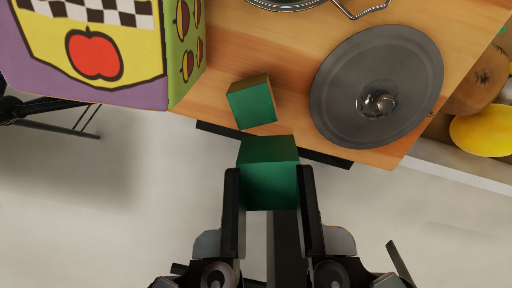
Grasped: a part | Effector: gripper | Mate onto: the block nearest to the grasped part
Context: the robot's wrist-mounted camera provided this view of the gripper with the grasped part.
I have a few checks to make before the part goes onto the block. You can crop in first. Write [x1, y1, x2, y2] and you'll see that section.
[190, 60, 350, 220]
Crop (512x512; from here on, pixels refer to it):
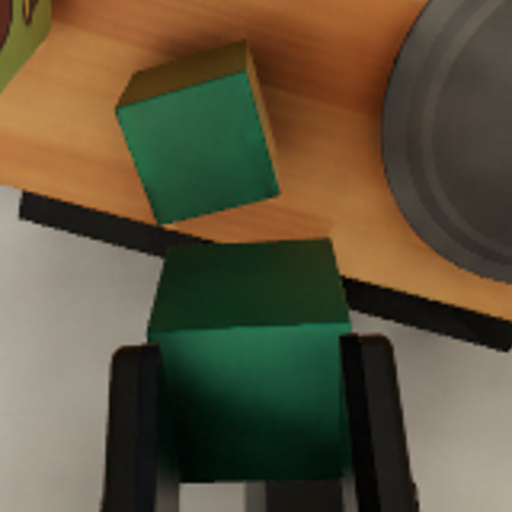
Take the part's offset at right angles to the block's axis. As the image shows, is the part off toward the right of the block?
Yes
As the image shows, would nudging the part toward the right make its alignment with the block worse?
Yes
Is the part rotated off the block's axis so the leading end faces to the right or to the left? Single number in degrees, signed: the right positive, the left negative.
1
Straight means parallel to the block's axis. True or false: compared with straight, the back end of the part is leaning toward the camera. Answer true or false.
true
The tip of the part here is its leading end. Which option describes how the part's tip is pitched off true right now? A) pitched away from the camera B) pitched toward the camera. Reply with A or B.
A
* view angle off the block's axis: 21°
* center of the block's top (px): [199, 154]
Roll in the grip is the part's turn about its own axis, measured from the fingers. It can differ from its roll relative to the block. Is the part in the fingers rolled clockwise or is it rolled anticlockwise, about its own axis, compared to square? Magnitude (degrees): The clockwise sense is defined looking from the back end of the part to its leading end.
0°
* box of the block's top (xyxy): [112, 69, 281, 228]
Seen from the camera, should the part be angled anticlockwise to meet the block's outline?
Yes
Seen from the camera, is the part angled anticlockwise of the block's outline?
No
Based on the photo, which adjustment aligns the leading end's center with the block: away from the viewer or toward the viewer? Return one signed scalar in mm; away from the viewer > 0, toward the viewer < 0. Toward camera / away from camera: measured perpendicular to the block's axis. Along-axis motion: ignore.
-16.9
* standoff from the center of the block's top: 34.9 mm
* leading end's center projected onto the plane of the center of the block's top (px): [252, 227]
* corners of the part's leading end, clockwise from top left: [167, 245], [332, 236], [333, 372], [183, 378]
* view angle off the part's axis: 30°
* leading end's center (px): [253, 311]
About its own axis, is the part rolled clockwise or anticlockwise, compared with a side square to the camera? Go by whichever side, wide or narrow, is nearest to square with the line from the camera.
anticlockwise
